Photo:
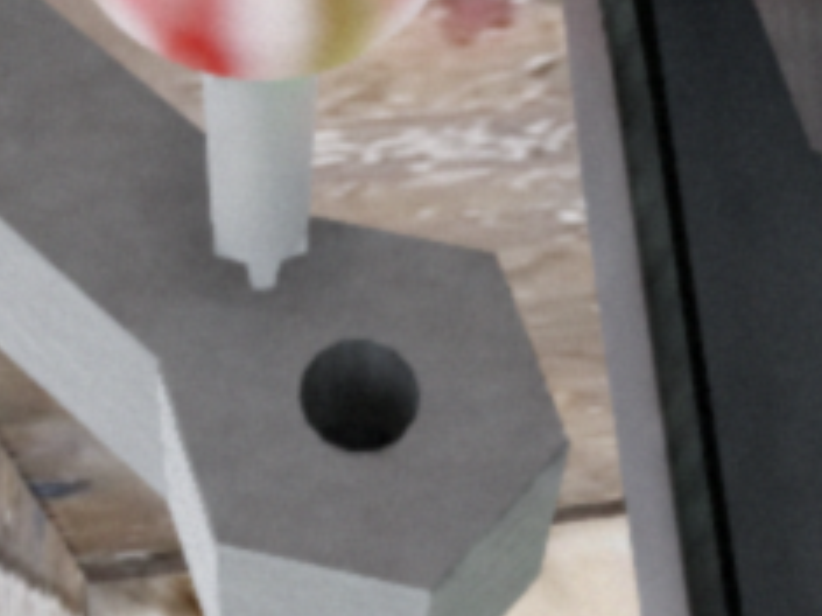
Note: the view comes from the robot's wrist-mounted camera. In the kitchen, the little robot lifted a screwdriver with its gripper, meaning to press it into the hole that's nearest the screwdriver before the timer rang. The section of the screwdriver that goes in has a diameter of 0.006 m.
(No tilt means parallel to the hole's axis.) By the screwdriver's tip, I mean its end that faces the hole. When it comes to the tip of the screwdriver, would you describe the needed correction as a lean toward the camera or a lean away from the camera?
Toward
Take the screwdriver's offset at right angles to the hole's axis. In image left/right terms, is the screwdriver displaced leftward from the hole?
Yes
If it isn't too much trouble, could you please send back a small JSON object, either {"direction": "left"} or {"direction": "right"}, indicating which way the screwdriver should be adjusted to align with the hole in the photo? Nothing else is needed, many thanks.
{"direction": "right"}
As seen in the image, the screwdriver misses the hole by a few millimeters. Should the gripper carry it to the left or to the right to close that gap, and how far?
To the right, 6.5 mm
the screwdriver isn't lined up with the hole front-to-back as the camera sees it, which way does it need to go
forward, toward the camera
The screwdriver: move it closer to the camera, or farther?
Closer
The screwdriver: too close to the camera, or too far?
Too far
